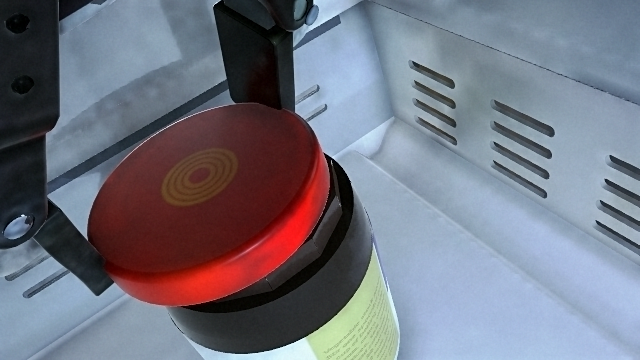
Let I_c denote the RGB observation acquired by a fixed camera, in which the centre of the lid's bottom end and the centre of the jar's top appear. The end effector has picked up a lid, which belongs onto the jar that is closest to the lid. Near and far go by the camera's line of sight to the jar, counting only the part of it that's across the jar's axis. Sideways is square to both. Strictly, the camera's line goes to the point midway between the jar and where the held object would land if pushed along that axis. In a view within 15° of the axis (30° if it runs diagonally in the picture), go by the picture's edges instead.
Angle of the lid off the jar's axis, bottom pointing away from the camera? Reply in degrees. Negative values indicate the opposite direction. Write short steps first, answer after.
If it were straight, the lid would be seen about 50° from end-on
It's seen about 51° from end-on
Its top leans 51 - 50 = 1° away from the camera, so its bottom points toward the camera
=> -1
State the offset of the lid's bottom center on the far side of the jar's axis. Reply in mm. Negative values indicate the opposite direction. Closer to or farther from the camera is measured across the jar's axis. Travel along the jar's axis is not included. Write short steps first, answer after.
Bottom at [216, 204], jar at [238, 198]
Gap along the axis ≈ 4.5 mm
Pushed straight on, it lands at [222, 214]
Its miss has a component of 6.8 px toward the camera
Scale that way ≈ 2.34 px/mm
Offset = 6.8 / 2.34 = 2.9 mm
=> -2.9
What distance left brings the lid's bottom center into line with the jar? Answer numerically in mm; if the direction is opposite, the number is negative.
-5.8
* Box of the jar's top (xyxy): [144, 133, 334, 284]
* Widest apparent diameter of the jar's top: 204 px
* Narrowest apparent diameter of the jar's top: 133 px
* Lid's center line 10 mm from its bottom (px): [201, 178]
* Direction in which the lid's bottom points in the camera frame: [0.27, 0.70, 0.66]
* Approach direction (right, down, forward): [0.25, 0.70, 0.67]
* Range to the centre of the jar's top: 14.8 cm
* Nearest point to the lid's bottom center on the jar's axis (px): [232, 188]
